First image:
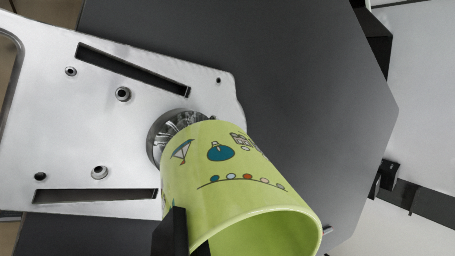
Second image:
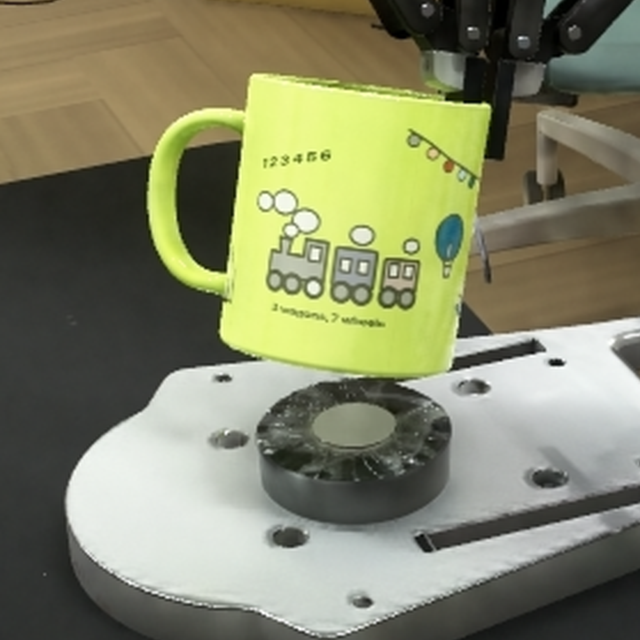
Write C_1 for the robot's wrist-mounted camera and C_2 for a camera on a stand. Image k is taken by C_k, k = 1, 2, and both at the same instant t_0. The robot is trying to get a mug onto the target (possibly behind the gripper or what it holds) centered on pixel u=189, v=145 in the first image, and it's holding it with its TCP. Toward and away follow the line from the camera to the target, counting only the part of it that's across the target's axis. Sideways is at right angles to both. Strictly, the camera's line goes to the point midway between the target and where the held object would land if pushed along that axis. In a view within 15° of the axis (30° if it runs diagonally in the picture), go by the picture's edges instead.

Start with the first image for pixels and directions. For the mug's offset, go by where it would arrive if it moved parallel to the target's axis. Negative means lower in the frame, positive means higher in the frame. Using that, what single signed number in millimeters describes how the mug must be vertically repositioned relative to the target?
+2.3 mm
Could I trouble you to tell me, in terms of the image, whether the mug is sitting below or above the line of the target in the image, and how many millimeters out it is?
Below, 2.3 mm
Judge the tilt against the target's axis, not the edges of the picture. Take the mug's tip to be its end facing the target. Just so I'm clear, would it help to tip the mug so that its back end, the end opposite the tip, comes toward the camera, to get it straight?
No
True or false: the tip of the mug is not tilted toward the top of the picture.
False
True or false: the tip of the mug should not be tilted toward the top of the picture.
True
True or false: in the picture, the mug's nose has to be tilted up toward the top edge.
False
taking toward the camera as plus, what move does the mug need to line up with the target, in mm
+5.6 mm
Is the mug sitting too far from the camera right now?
Yes
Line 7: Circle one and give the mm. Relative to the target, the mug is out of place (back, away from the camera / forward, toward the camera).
Back, away from the camera, 5.6 mm
